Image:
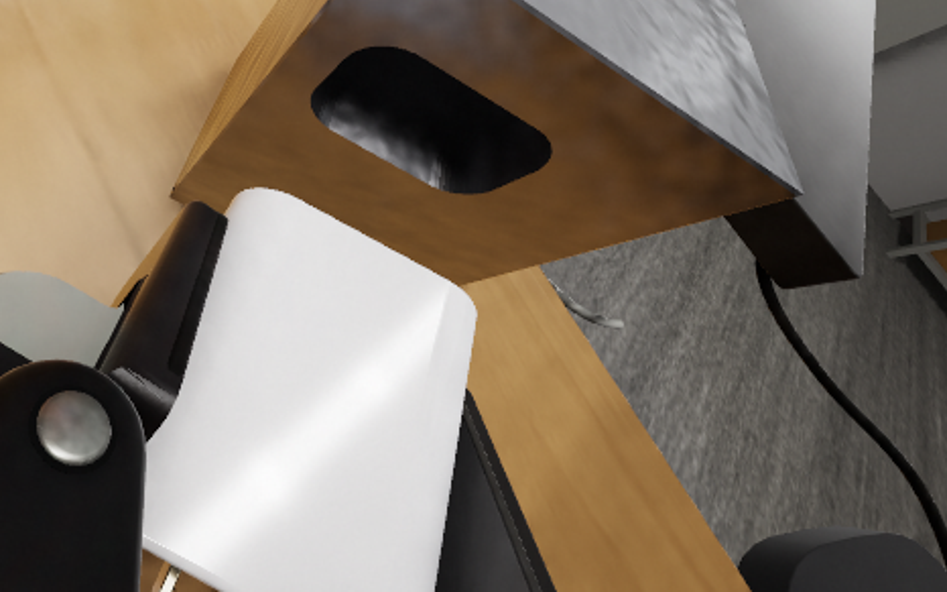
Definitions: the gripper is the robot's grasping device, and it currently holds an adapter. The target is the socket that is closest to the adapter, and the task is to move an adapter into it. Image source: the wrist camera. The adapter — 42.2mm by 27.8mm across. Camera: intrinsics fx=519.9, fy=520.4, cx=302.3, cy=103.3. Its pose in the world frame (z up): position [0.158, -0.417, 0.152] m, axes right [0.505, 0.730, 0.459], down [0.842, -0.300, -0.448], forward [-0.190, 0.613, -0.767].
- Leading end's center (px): (339, 271)
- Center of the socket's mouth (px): (426, 130)
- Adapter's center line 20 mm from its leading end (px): (294, 394)
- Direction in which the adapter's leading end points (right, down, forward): [0.36, -0.65, 0.66]
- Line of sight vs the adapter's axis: 63 degrees
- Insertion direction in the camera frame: [0.27, -0.75, 0.60]
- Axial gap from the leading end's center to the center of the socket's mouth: 29.3 mm
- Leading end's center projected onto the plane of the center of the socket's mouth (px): (373, 132)
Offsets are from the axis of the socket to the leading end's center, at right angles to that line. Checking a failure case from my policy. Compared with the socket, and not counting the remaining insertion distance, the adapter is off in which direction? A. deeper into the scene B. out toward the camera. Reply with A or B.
A
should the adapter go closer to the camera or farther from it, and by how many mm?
closer to the camera, 4.2 mm
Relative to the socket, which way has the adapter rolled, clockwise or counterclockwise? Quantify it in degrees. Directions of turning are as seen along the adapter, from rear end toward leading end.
11 degrees counterclockwise
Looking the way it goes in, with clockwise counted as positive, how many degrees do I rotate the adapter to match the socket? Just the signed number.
+11
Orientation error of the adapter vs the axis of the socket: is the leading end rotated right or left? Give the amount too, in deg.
6 degrees right
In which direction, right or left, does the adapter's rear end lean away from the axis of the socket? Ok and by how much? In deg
6 degrees left
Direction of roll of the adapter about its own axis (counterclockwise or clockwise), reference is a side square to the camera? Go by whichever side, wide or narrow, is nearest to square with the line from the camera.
Clockwise
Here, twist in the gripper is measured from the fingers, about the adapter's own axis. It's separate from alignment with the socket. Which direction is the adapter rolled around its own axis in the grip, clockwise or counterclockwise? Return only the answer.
Counterclockwise
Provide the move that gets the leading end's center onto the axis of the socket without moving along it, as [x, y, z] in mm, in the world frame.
[5.1, 4.0, 8.6]
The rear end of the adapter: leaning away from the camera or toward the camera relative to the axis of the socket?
Toward
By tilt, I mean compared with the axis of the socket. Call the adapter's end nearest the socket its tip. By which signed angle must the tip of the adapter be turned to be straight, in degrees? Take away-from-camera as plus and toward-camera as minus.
-7°
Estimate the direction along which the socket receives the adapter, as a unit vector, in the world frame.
[-0.61, 0.79, 0.00]
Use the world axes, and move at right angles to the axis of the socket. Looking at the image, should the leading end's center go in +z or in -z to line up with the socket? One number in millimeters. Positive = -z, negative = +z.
-8.6
